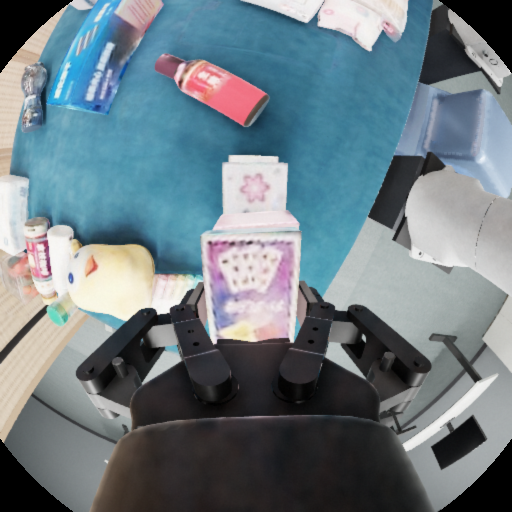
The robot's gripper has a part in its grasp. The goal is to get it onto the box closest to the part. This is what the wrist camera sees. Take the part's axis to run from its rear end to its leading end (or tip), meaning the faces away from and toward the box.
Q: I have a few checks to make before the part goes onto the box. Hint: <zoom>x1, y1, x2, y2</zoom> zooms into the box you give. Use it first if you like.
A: <zoom>90, 170, 330, 410</zoom>
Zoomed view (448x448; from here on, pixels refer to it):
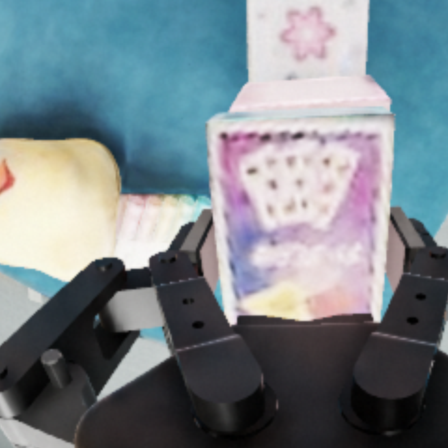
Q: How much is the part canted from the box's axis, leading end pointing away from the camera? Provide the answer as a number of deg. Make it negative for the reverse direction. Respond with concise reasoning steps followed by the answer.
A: Leading end at [300, 226]
10 mm back along its center line: [301, 237]
If it were straight, that would be at [301, 240]
The difference has a component of 2.9 px toward the camera
At about 2.22 px/mm, that's 2.9 / 2.22 = 1.3 mm
Its rear end leans asin(1.3 / 10) = 7° that way, so its leading end points away from the camera
=> 7
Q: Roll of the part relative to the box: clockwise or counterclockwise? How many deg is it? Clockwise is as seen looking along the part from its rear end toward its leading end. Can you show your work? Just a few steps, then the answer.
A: Across its leading end, its midline runs from [223, 226] to [378, 224]
Matched to the box, that would run from [223, 226] to [378, 225]
So it's rolled about 0°
=> 0 degrees
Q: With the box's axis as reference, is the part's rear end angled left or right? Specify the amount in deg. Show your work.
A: Leading end at [300, 226]
10 mm back along its center line: [301, 237]
If it were straight, that would be at [301, 240]
The difference has a component of 0.2 px right
At about 2.69 px/mm, that's 0.2 / 2.69 = 0.1 mm
Its rear end leans asin(0.1 / 10) = 1° that way, so its leading end points left
=> 1 degree right
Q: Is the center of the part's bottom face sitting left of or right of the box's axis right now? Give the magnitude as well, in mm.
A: 2.1 mm left
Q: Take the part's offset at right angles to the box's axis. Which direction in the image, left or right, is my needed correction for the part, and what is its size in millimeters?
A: Right, 2.1 mm
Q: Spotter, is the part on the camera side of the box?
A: Yes
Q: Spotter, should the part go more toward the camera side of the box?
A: No
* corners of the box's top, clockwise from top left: [219, 99], [392, 99], [373, 294], [238, 296]
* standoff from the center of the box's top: 17.6 mm
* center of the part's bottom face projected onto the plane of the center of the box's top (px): [300, 204]
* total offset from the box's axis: 3.7 mm
